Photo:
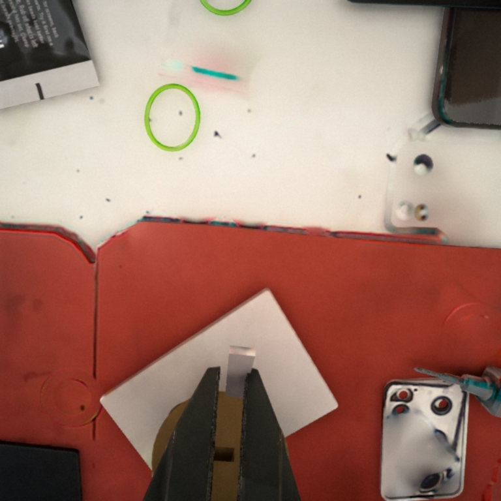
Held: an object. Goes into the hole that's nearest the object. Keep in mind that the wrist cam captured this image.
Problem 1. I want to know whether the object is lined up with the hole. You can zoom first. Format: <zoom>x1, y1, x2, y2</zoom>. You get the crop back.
<zoom>160, 310, 350, 500</zoom>
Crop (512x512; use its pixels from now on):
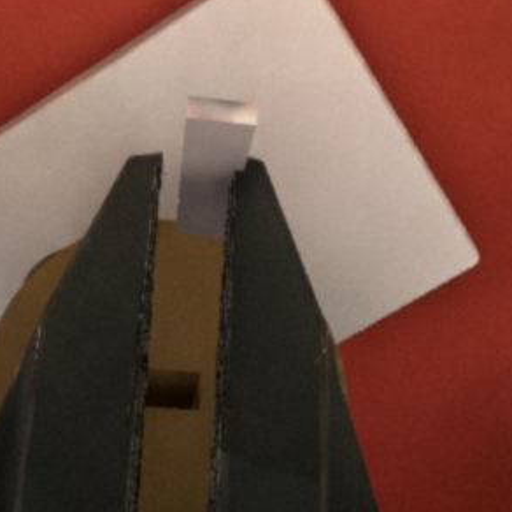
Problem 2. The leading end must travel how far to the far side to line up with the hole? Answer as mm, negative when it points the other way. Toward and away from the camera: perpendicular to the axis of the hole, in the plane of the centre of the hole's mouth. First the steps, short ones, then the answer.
Leading end at [202, 229], hole at [167, 388]
Gap along the axis ≈ 32.4 mm
Pushed straight in, it lands at [173, 355]
Its miss has a component of 34.3 px to the far side
Scale that way ≈ 8.39 px/mm
Offset = 34.3 / 8.39 = 4.1 mm
Final answer: -4.1
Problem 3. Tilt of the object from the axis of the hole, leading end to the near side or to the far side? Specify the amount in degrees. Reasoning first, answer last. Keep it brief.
If it were straight, the object would be seen about 28° from end-on
It's seen about 18° from end-on
Its back end leans 28 - 18 = 10° to the near side, so its leading end points to the far side
Final answer: Far side, 10°
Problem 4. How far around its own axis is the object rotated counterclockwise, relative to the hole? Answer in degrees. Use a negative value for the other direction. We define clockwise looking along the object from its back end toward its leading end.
-1
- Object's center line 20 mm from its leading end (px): [217, 158]
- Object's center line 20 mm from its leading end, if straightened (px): [226, 126]
